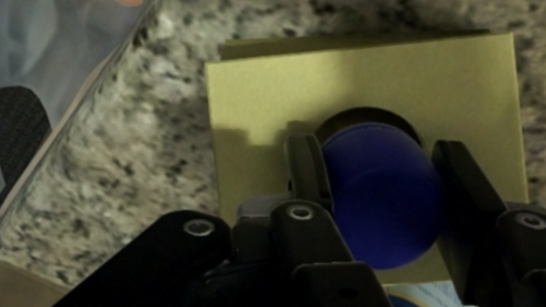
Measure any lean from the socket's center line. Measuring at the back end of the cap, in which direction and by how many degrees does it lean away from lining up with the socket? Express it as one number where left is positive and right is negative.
-7°
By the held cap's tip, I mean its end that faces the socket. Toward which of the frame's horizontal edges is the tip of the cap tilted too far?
Toward the top edge
